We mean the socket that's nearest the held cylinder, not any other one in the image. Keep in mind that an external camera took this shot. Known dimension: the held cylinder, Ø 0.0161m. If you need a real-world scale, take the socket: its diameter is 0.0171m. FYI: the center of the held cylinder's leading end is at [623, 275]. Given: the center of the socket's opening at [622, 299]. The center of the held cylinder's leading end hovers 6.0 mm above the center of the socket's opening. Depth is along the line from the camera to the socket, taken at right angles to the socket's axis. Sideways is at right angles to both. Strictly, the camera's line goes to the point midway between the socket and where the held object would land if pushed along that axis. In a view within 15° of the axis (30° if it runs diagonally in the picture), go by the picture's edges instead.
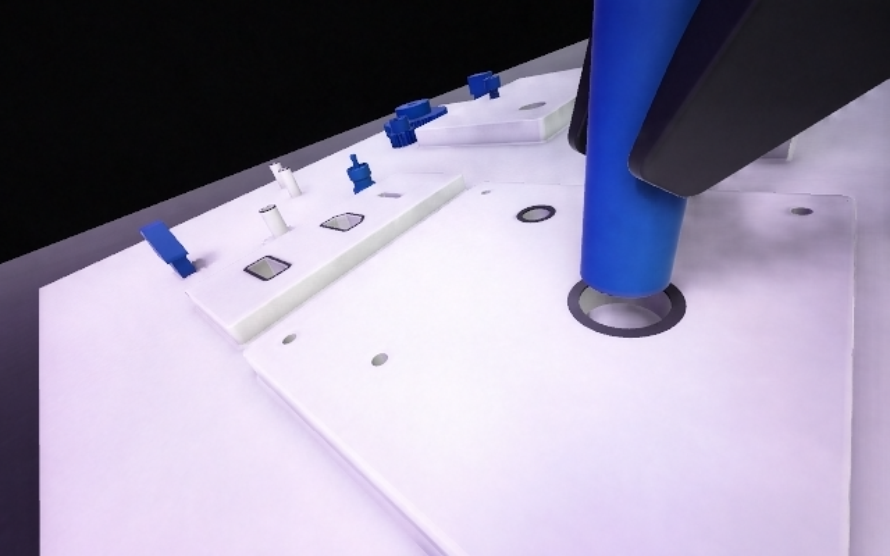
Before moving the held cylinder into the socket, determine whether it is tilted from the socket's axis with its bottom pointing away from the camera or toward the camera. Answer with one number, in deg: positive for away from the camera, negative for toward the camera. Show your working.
If it were straight, the held cylinder would be seen about 54° from end-on
It's seen about 58° from end-on
Its tail end leans 58 - 54 = 4° away from the camera, so its bottom points toward the camera
Final answer: -4
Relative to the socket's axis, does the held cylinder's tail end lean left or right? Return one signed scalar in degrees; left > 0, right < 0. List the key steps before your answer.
Bottom at [623, 275]
30 mm back along its center line: [643, 113]
If it were straight, that would be at [627, 118]
The difference has a component of 17.0 px right
At about 7.41 px/mm, that's 17.0 / 7.41 = 2.3 mm
Its tail end leans asin(2.3 / 30) = 4° that way, so its bottom points left
Final answer: -4
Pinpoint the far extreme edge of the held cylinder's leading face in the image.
[623, 255]
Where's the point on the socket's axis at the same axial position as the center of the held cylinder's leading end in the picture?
[623, 276]
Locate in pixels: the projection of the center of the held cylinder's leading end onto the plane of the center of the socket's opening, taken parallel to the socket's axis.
[622, 299]
